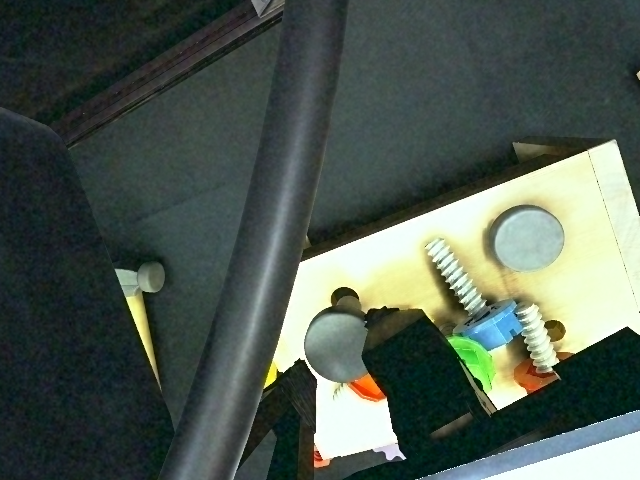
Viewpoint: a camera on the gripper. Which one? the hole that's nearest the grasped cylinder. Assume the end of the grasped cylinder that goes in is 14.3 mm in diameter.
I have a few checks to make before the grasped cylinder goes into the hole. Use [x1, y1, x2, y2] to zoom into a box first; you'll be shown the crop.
[290, 260, 400, 370]
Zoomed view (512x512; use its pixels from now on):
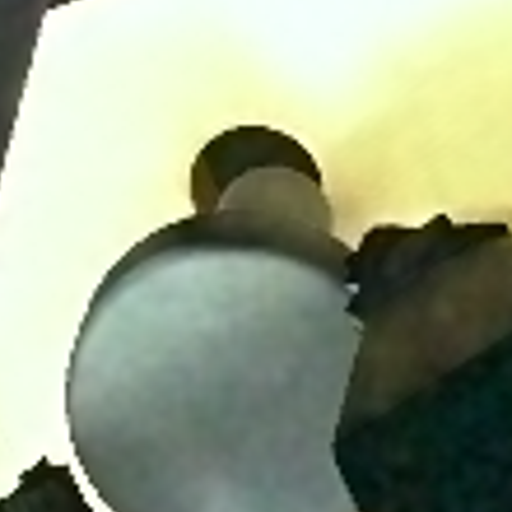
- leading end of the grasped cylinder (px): (275, 221)
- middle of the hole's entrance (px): (255, 188)
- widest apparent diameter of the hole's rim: 135 px
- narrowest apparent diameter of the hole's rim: 122 px
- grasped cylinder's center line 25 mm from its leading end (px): (259, 297)
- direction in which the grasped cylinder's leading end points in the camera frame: [0.13, -0.16, 0.98]
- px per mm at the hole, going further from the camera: 7.7
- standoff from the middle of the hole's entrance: 3.4 mm
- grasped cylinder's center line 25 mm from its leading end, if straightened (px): (251, 316)
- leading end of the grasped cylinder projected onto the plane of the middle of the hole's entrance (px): (277, 210)
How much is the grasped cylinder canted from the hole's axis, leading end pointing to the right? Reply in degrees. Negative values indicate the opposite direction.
-1
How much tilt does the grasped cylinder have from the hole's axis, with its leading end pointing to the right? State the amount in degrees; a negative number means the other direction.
-1
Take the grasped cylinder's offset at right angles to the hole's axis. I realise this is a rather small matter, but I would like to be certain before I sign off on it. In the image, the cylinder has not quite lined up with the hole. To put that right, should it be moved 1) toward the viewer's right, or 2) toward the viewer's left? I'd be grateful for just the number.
2
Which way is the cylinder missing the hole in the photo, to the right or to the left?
It's missing it to the right.
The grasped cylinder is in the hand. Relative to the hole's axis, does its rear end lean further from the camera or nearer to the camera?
nearer
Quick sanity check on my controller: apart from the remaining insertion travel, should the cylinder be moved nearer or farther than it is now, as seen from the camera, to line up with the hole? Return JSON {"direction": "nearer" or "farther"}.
{"direction": "nearer"}
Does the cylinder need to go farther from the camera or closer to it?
Closer to the camera, by 2.0 mm.
